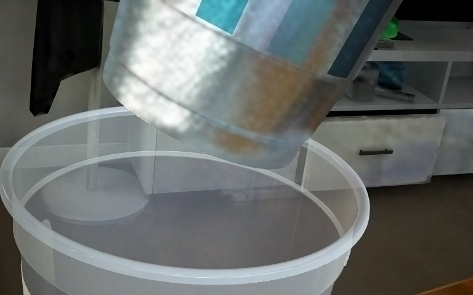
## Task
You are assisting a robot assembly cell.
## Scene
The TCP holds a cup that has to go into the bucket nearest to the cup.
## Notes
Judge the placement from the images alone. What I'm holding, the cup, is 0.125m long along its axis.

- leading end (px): x=198, y=116
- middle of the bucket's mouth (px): x=189, y=170
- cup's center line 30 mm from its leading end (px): x=238, y=28
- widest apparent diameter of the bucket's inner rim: 352 px
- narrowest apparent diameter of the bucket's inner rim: 156 px
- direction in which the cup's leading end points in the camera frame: [-0.41, 0.86, 0.29]
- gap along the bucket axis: 18.3 mm
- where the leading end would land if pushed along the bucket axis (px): x=193, y=169
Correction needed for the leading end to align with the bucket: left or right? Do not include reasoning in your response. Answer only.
left
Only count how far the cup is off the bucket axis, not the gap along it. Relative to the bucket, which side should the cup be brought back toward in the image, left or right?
Left
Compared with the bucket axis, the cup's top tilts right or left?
right
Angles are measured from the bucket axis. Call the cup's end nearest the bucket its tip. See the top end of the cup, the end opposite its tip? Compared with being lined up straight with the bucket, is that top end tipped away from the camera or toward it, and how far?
Away from the camera, 5 degrees.
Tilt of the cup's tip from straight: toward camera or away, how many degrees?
Toward, 5°
